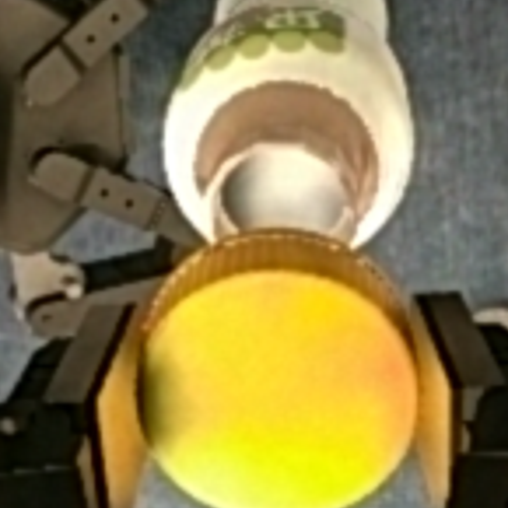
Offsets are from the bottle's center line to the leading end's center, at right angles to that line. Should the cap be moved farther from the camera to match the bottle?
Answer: Yes
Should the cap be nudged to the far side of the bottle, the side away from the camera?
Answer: Yes
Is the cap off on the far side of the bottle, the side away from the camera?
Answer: No
